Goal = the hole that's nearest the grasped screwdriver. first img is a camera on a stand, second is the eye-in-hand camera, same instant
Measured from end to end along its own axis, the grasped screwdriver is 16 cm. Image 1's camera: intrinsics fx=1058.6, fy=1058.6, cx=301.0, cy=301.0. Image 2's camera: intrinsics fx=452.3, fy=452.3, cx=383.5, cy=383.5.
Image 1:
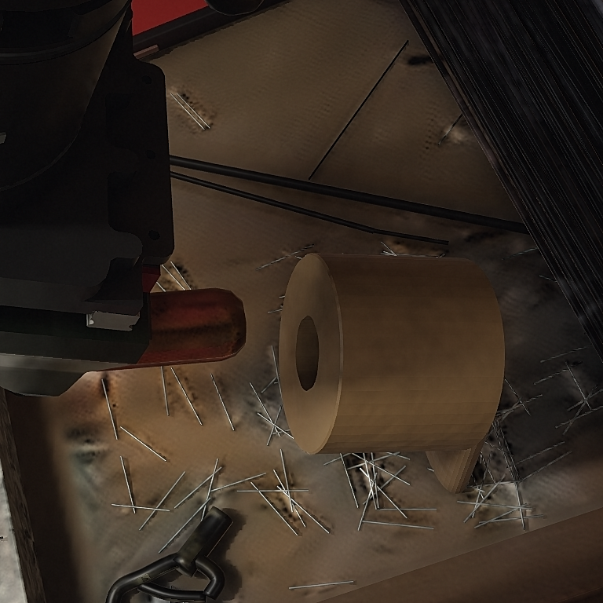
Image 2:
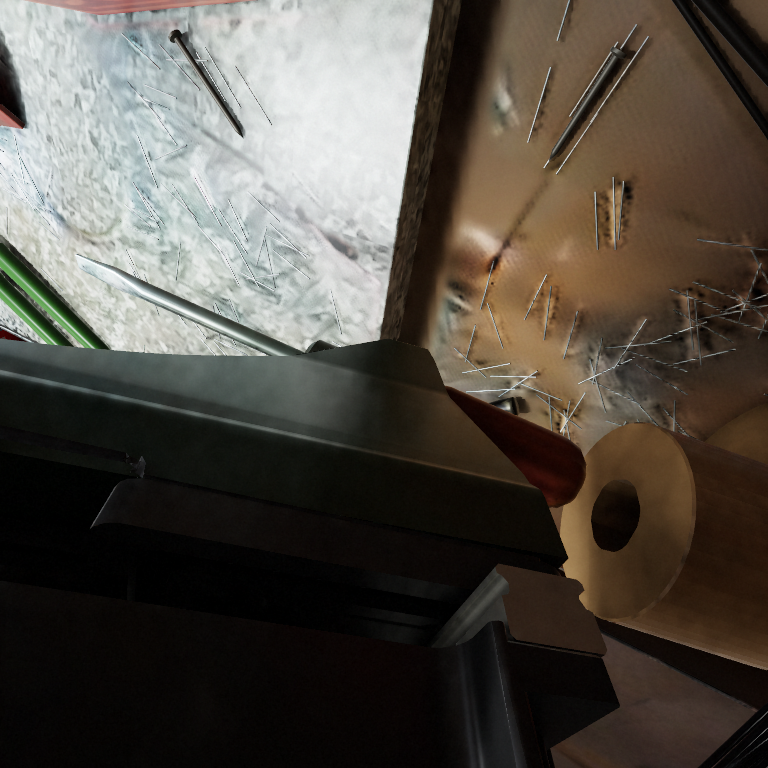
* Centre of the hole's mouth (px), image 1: (306, 353)
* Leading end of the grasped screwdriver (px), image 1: (246, 322)
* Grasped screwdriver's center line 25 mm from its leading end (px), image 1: (157, 329)
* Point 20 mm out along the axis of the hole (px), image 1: (239, 352)
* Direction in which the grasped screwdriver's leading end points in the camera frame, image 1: [0.98, -0.08, 0.16]
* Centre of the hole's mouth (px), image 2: (613, 514)
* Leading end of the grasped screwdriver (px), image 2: (577, 483)
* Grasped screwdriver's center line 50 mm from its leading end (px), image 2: (411, 409)
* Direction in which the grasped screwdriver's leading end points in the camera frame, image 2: [0.91, 0.40, -0.08]
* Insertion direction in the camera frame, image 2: [0.94, 0.32, 0.08]
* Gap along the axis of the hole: 17.5 mm
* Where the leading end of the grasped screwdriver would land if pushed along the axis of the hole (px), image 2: (634, 502)
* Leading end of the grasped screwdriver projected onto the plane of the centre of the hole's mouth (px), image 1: (305, 323)
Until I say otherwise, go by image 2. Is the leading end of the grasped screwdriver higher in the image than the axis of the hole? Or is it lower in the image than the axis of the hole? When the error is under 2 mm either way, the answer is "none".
Higher
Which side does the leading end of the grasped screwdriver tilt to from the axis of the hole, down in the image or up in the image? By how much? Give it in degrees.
Down, 6°
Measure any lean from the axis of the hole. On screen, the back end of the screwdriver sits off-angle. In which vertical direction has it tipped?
Up
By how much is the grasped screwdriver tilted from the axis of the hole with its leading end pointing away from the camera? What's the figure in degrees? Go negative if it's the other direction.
-8
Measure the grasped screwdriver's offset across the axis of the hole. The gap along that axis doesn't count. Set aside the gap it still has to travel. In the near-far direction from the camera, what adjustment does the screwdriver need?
Move it farther from the camera.
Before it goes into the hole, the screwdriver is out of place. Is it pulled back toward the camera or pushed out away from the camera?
Pulled back
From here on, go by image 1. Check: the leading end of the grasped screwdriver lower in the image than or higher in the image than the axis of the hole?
Higher
